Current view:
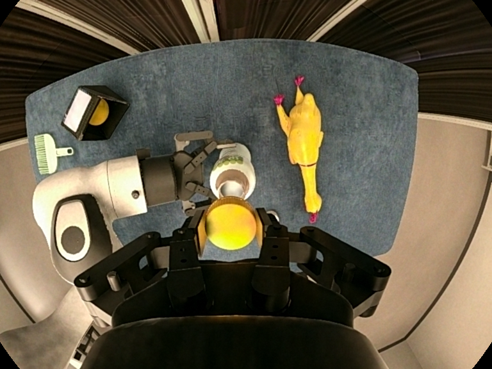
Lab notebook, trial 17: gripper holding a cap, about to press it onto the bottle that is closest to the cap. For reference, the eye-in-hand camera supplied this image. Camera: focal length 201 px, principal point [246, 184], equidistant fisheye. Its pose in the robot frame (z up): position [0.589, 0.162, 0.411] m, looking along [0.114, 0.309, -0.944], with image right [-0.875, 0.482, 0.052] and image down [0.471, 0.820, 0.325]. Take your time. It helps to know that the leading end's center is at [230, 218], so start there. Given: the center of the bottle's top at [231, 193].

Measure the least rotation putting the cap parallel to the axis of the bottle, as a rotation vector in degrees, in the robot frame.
[-2, 2, 0]
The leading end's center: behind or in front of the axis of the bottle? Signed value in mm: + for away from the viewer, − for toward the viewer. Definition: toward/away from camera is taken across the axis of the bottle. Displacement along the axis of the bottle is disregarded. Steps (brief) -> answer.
Leading end at [230, 218], bottle at [231, 193]
Gap along the axis ≈ 75.8 mm
Pushed straight on, it lands at [232, 186]
Its miss has a component of 7.0 px toward the viewer
Scale that way ≈ 0.81 px/mm
Offset = 7.0 / 0.81 = 8.6 mm
Answer: -8.6
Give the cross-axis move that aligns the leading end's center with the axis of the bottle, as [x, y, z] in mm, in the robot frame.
[4.9, 7.2, 0.0]
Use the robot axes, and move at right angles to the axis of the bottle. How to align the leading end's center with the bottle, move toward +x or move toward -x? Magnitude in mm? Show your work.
Move to the right ≈ -0.3 mm, along [-0.84, 0.54, 0.00]
Move away from the viewer ≈ 8.7 mm, along [0.54, 0.84, 0.00]
x: -0.3 × -0.84 + 8.7 × 0.54 = 4.9 mm
Answer: 4.9 mm +x
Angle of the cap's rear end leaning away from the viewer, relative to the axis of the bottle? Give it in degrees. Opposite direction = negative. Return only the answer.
-3
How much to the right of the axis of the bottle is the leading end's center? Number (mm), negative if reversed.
+0.3
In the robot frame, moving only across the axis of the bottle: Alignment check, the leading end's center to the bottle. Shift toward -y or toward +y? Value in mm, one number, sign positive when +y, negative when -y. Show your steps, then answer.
Move to the right ≈ -0.3 mm, along [-0.84, 0.54, 0.00]
Move away from the viewer ≈ 8.7 mm, along [0.54, 0.84, 0.00]
y: -0.3 × 0.54 + 8.7 × 0.84 = 7.1 mm
Answer: +7.1
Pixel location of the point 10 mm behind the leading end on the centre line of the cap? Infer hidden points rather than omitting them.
[230, 224]
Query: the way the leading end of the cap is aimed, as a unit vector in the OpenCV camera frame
[-0.06, -0.27, 0.96]
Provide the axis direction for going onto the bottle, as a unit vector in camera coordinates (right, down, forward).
[-0.05, -0.32, 0.94]
